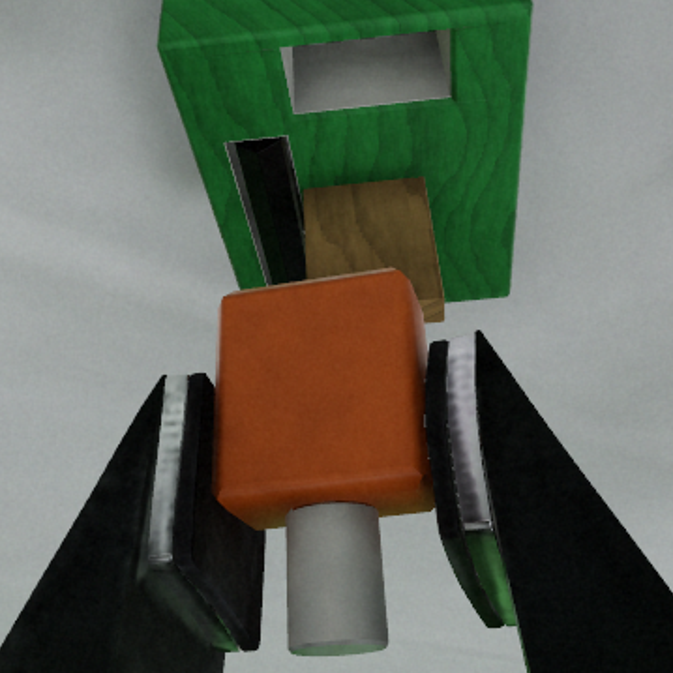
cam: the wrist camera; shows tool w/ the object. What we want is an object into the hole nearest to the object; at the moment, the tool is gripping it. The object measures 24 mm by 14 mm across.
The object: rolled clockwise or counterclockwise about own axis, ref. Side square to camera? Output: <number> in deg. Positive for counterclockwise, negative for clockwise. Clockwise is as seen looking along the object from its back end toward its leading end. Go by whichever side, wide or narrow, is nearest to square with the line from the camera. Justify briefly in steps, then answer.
Across its leading end, its midline runs from [234, 308] to [410, 282]
Square to the camera, that would run from [230, 300] to [411, 290]
So it's rolled about 13° counterclockwise
Answer: +13
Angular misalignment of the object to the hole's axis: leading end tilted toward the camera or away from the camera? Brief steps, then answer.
If it were straight, the object would be seen about 62° from end-on
It's seen about 67° from end-on
Its back end leans 67 - 62 = 5° away from the camera, so its leading end points toward the camera
Answer: Toward
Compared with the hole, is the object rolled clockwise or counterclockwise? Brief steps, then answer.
Across its leading end, its midline runs from [234, 308] to [410, 282]
Matched to the hole, that would run from [231, 303] to [412, 287]
So it's rolled about 8° counterclockwise
Answer: Counterclockwise
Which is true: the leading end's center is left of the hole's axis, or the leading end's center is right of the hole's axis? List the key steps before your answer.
Leading end at [321, 295], hole at [368, 77]
Gap along the axis ≈ 36.5 mm
Pushed straight in, it lands at [309, 80]
Its miss has a component of 59.4 px left
Scale that way ≈ 6.35 px/mm
Offset = 59.4 / 6.35 = 9.4 mm
Answer: Left
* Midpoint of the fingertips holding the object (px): [338, 409]
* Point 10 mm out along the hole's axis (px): [375, 126]
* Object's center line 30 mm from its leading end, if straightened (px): [336, 571]
